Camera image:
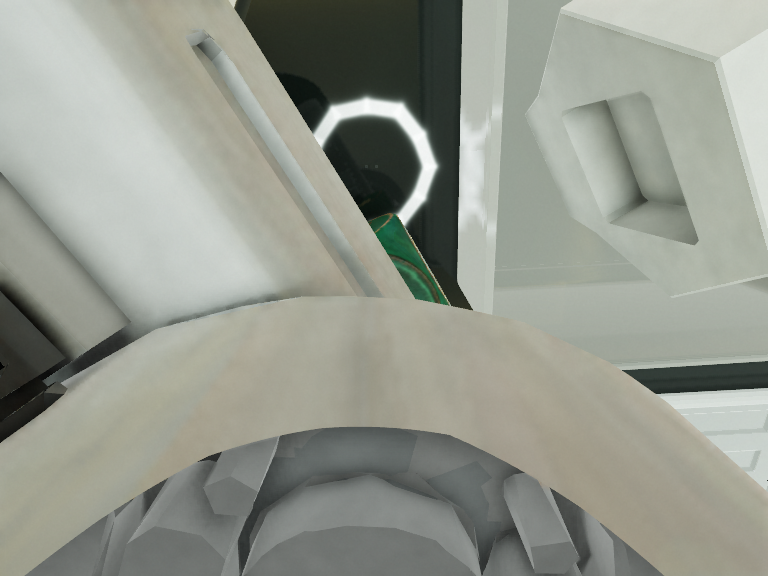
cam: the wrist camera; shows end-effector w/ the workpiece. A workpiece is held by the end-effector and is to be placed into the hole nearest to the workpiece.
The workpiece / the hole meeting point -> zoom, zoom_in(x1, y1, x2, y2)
zoom_in(338, 0, 768, 430)
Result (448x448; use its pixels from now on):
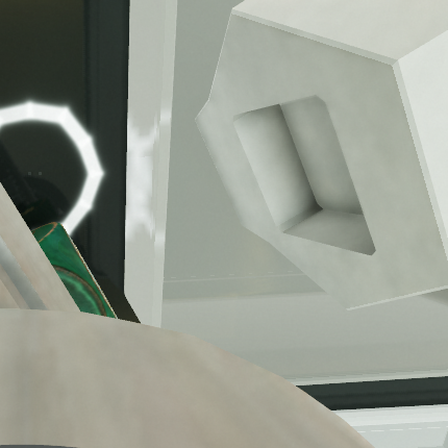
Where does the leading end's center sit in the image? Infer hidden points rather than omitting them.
(92, 276)
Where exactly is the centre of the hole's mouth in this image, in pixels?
(295, 178)
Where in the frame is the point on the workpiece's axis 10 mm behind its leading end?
(70, 289)
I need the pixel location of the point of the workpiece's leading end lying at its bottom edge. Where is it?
(125, 331)
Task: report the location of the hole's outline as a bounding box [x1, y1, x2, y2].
[229, 92, 378, 258]
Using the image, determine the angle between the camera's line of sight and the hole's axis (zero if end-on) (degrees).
63
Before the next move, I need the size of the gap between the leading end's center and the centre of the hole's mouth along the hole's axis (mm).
77.0
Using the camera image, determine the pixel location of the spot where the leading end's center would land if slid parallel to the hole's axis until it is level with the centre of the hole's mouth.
(278, 166)
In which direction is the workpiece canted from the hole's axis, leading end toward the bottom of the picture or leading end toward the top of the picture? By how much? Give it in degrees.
0°
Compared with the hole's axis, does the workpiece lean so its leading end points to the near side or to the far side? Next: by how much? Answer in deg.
0°
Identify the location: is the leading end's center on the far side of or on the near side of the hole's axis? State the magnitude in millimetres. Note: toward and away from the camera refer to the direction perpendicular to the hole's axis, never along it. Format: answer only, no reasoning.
5.8 mm to the far side
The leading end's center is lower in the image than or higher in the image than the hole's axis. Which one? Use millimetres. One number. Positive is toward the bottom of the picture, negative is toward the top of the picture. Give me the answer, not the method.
-6.5
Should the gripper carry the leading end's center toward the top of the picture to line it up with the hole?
No
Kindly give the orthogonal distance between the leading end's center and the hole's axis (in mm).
8.7
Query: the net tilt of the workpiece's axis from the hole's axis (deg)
0
